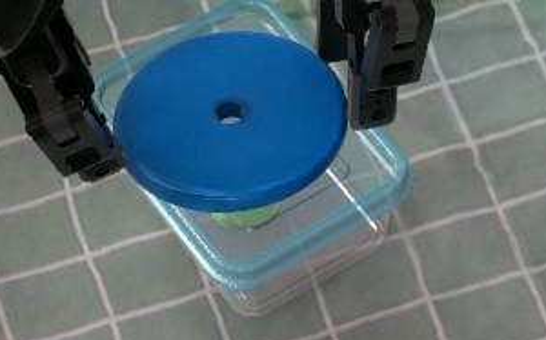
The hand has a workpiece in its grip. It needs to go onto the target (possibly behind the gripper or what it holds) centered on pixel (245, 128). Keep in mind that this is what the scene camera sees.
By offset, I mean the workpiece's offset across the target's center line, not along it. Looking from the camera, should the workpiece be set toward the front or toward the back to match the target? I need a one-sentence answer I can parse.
It should be set toward the back.
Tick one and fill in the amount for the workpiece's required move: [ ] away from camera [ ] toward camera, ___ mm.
Away from camera, 4.9 mm
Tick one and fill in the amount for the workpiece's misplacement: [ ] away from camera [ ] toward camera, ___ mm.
Toward camera, 4.9 mm
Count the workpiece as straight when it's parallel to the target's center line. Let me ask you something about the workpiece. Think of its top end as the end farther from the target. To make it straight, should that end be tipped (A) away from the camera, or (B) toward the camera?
B
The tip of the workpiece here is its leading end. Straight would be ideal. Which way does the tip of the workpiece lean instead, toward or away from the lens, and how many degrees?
Toward the lens, 7°
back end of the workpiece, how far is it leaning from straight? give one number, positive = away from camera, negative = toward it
+7°
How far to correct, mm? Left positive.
-6.5 mm
